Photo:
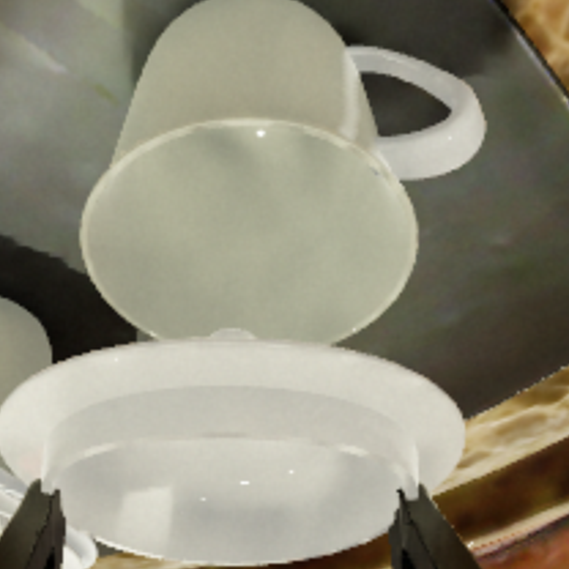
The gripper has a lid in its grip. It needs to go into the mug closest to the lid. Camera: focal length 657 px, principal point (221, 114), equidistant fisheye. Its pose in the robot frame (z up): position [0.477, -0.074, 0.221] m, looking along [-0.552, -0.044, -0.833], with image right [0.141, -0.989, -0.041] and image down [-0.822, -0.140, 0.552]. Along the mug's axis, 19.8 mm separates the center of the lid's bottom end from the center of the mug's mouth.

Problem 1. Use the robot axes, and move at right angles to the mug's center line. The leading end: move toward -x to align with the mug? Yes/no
no

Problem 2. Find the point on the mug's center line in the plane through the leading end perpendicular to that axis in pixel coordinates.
(247, 321)

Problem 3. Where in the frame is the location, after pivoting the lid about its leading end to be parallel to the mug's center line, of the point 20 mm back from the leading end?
(229, 406)

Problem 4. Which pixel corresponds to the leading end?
(232, 336)

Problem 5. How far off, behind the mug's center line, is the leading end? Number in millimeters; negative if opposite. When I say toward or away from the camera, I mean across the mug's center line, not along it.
+6.3

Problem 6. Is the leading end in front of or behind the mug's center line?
behind

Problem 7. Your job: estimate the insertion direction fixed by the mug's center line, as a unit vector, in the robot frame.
[0.00, 0.00, -1.00]

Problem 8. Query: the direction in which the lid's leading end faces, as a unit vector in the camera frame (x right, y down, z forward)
[0.02, -0.56, 0.83]

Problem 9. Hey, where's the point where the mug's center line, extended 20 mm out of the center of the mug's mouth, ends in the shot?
(247, 322)

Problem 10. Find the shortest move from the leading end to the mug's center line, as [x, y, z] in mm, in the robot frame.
[6.7, -2.7, 0.0]

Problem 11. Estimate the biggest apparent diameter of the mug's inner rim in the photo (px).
322

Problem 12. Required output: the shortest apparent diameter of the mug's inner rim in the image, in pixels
227

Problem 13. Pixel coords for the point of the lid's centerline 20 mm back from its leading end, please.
(231, 407)

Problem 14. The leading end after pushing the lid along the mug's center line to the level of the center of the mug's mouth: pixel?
(234, 277)
